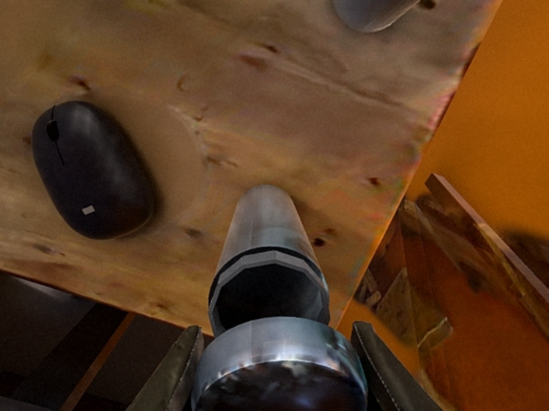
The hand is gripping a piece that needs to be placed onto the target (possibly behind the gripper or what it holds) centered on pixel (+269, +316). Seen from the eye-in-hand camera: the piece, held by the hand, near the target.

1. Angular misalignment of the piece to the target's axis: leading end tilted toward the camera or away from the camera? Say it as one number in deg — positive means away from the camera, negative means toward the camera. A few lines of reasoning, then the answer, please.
If it were straight, the piece would be seen about 43° from end-on
It's seen about 55° from end-on
Its back end leans 55 - 43 = 12° away from the camera, so its leading end points toward the camera
So: -12

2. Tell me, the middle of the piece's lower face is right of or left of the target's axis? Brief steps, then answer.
Leading end at (278, 376), target at (269, 316)
Gap along the axis ≈ 23.8 mm
Pushed straight on, it lands at (275, 324)
Its miss has a component of 4.9 px right
Scale that way ≈ 2.88 px/mm
Offset = 4.9 / 2.88 = 1.7 mm
So: Right

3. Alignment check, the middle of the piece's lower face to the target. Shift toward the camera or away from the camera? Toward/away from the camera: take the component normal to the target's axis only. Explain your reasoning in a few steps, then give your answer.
Leading end at (278, 376), target at (269, 316)
Gap along the axis ≈ 23.8 mm
Pushed straight on, it lands at (275, 324)
Its miss has a component of 9.0 px away from the camera
Scale that way ≈ 2.54 px/mm
Offset = 9.0 / 2.54 = 3.5 mm
So: Toward
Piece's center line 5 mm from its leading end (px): (279, 394)
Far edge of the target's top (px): (272, 367)
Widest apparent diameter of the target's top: 121 px
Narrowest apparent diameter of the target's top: 105 px
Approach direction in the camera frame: [-0.04, -0.24, 0.97]
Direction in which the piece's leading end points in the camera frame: [-0.04, -0.45, 0.89]
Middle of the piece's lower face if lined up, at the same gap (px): (271, 366)
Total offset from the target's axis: 3.9 mm
